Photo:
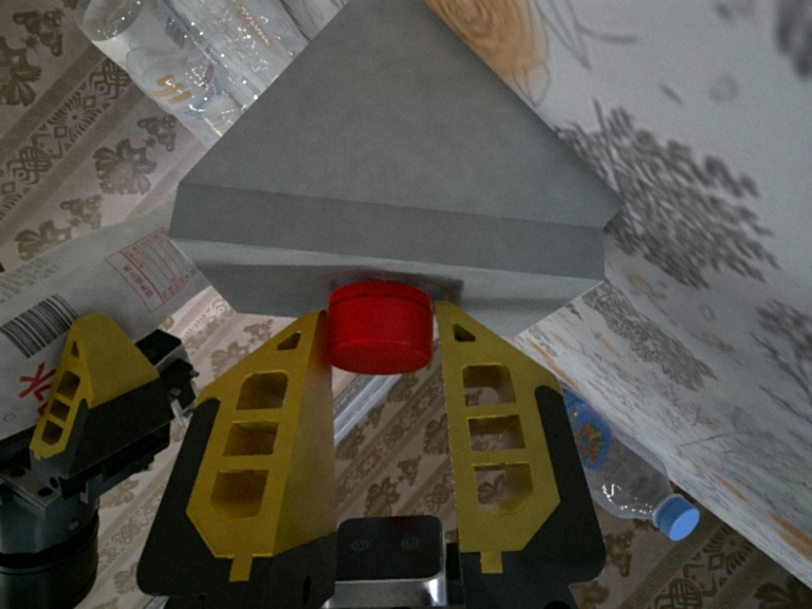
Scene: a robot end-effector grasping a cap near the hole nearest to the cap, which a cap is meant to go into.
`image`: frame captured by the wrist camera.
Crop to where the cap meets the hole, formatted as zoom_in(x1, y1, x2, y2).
zoom_in(230, 160, 510, 440)
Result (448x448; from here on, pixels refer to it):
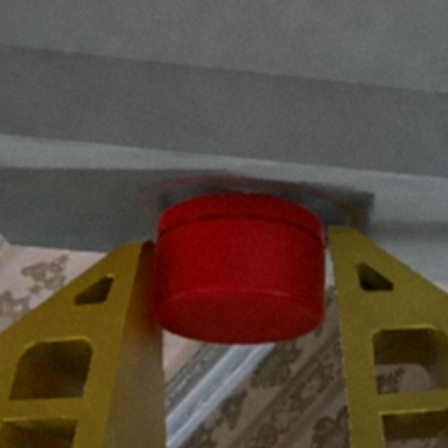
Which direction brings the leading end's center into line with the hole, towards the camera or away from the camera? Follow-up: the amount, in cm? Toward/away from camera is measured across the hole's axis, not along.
Towards, 0.04 cm
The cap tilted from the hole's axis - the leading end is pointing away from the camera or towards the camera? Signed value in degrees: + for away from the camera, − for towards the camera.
10
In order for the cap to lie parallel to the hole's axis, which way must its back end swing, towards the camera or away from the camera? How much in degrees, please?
Away, 10°
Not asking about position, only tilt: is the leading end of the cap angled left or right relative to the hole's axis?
Left
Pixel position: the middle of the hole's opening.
[249, 216]
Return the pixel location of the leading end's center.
[239, 231]
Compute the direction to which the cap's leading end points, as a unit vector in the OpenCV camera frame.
[0.00, -0.91, 0.42]
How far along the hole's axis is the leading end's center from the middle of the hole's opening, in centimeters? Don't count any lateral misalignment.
0.28 cm
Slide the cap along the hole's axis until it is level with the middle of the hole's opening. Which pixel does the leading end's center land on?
[241, 216]
